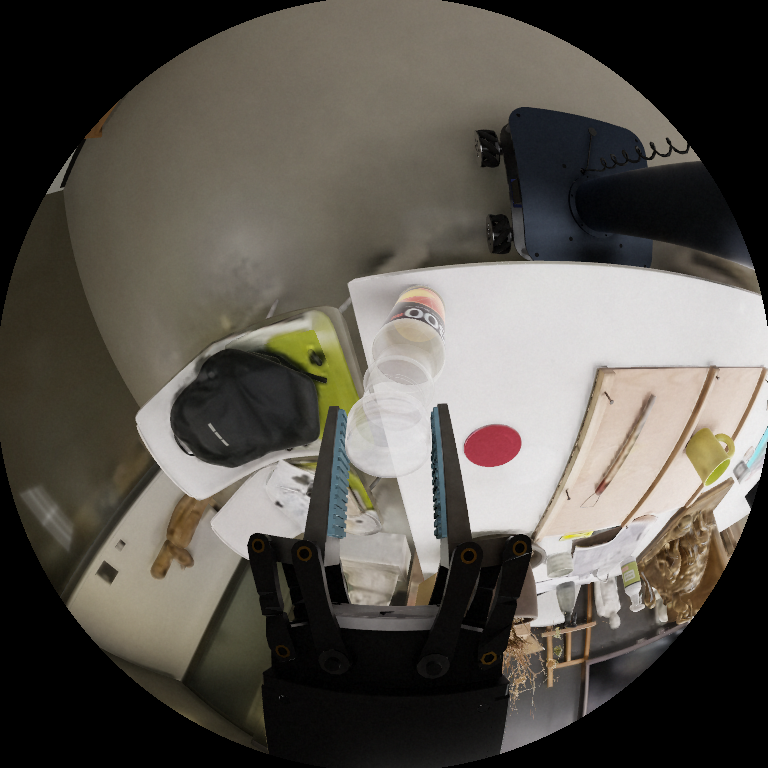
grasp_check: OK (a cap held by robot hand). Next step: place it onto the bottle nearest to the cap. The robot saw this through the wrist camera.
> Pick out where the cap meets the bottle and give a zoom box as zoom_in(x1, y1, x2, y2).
zoom_in(320, 360, 450, 490)
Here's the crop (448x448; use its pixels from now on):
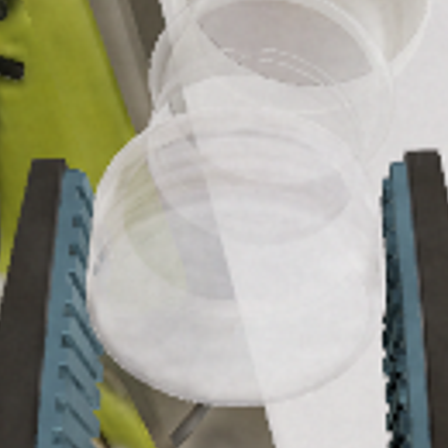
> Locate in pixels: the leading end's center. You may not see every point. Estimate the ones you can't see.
[237, 220]
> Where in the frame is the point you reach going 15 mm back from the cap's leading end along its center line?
[236, 291]
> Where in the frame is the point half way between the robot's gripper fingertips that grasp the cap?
[238, 205]
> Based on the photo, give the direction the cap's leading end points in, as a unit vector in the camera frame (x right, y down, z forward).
[0.02, -0.52, 0.85]
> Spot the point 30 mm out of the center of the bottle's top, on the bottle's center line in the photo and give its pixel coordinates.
[210, 291]
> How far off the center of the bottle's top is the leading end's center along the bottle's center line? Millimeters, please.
10.0 mm
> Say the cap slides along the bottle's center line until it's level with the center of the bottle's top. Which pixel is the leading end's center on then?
[249, 179]
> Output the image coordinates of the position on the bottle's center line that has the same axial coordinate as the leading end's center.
[240, 194]
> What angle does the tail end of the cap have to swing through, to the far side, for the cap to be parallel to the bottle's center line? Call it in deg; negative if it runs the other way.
+3.6
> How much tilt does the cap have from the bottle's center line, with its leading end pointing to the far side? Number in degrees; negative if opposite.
+3.6
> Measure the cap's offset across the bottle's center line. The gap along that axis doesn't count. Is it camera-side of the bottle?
No.
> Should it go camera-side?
Yes.
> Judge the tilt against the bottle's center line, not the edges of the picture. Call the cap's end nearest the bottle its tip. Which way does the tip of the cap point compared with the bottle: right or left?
Left
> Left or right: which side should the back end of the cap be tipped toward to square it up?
Left
